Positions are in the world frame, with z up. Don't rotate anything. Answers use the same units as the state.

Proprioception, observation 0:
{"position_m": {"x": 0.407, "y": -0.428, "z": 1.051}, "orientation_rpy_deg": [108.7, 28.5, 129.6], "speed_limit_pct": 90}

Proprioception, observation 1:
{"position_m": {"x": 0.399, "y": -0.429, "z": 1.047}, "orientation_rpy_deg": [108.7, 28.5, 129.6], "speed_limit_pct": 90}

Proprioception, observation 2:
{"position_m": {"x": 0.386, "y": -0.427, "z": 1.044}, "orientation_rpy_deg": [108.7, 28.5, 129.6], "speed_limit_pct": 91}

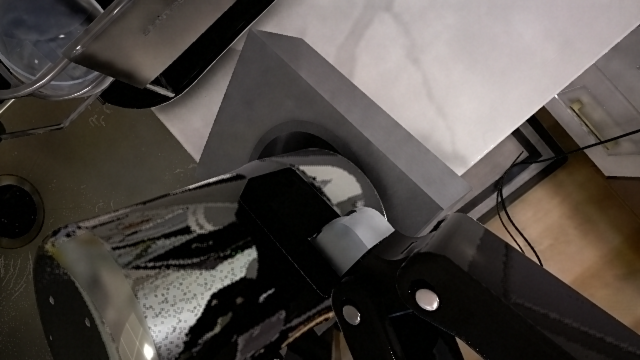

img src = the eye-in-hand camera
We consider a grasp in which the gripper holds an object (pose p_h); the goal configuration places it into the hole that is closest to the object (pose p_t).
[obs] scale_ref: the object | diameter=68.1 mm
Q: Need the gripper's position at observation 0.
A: {"x": 0.407, "y": -0.428, "z": 1.051}

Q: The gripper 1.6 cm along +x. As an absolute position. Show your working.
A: Now at {"x": 0.386, "y": -0.427, "z": 1.044}
Move by {"x": 0.016, "y": 0.000, "z": 0.000}
x: 0.386 + 0.016 = 0.402
y: -0.427 + 0.000 = -0.427
z: 1.044 + 0.000 = 1.044
Final answer: {"x": 0.402, "y": -0.427, "z": 1.044}

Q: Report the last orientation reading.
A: [108.7, 28.5, 129.6]
